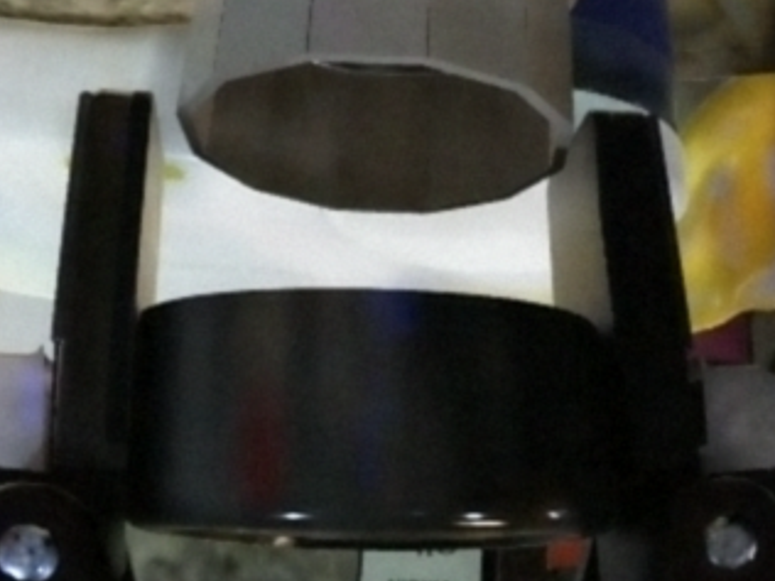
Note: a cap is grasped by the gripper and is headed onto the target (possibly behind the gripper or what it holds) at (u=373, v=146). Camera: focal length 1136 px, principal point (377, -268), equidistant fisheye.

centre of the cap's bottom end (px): (362, 334)
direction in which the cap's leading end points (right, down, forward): [-0.02, -0.73, 0.68]
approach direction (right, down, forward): [0.06, -0.71, 0.70]
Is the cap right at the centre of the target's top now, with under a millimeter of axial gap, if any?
no
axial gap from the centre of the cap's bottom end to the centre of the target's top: 18 mm
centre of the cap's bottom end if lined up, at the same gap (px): (362, 317)
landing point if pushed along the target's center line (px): (373, 172)
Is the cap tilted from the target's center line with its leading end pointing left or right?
left
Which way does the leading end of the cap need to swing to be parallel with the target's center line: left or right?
right
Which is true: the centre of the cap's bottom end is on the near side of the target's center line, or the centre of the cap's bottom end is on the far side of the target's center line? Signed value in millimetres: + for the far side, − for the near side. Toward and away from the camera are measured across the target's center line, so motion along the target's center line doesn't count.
7
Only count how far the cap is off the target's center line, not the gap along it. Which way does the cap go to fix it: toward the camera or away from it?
Toward the camera, 7 mm.
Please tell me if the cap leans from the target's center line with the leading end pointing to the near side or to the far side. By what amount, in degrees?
1° to the near side
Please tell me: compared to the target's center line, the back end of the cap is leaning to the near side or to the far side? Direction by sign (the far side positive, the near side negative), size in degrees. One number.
1
